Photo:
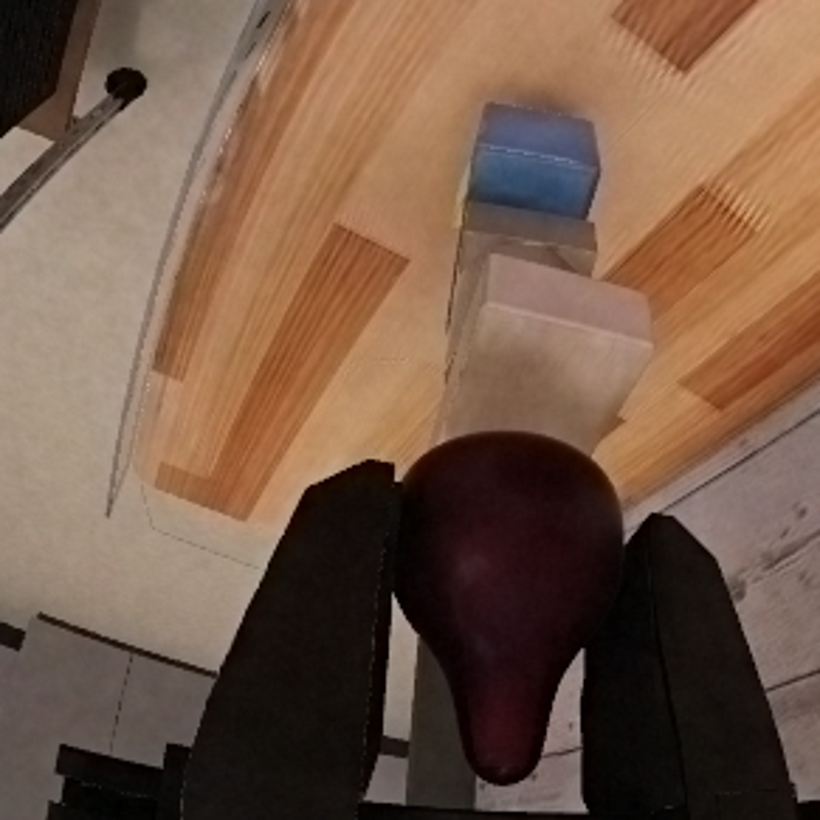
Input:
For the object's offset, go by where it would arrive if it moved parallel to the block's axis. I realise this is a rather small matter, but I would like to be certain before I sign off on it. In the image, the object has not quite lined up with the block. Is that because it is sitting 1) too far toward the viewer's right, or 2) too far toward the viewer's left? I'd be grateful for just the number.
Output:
2
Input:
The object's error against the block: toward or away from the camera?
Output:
Toward
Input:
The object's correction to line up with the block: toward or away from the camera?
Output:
Away
